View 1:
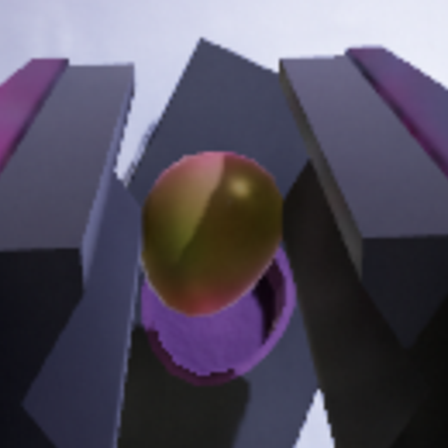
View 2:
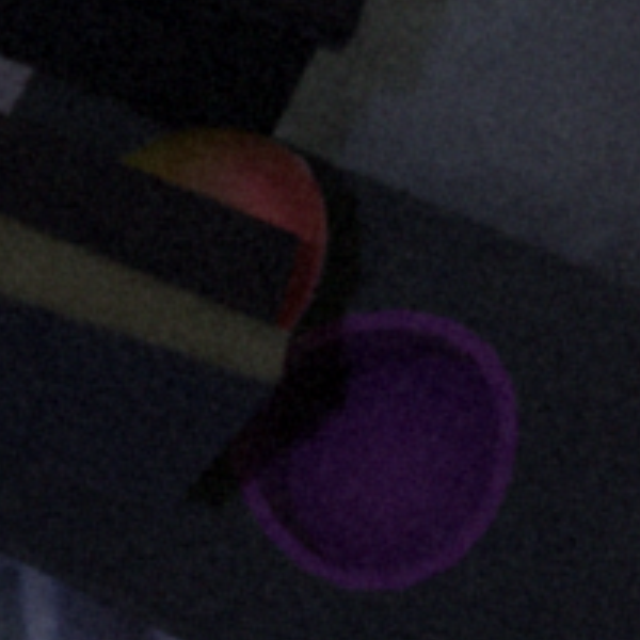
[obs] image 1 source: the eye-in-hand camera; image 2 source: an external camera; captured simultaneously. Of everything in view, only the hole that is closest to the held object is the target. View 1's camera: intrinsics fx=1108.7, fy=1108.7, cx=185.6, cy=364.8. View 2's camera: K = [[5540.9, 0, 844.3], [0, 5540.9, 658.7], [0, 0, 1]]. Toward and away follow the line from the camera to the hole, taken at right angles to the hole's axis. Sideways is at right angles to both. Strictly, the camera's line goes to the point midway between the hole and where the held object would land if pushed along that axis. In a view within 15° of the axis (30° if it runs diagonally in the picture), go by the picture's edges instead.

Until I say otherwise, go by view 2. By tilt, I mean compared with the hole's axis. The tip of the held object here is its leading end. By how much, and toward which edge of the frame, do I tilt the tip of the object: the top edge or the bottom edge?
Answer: 5° toward the bottom edge

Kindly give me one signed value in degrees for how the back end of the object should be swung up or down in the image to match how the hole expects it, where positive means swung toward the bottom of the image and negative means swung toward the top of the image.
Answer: -5°

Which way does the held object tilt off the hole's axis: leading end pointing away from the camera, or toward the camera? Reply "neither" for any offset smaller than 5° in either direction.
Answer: toward

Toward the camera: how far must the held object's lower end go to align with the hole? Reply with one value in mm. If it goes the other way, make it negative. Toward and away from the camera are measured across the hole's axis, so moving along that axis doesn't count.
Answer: +3.2

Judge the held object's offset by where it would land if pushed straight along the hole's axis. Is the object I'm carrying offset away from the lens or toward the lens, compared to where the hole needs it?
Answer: It's offset away from the lens.
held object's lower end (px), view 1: (208, 238)
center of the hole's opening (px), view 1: (219, 301)
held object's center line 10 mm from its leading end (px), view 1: (224, 217)
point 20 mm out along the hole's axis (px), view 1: (250, 247)
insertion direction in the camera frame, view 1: [-0.16, 0.28, 0.94]
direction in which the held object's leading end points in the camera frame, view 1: [-0.16, 0.13, 0.98]
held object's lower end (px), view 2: (227, 261)
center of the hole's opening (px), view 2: (369, 448)
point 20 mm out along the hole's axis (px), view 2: (232, 347)
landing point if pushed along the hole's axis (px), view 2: (379, 376)
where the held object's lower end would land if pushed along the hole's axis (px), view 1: (179, 300)

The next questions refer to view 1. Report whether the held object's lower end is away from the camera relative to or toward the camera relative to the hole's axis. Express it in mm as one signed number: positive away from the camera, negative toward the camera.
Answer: -2.6

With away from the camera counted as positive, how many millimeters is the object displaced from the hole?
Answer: -2.6 mm

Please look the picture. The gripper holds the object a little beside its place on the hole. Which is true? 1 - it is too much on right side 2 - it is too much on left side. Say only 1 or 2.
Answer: 2

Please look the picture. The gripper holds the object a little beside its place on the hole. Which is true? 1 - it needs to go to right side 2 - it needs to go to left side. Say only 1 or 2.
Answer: 1
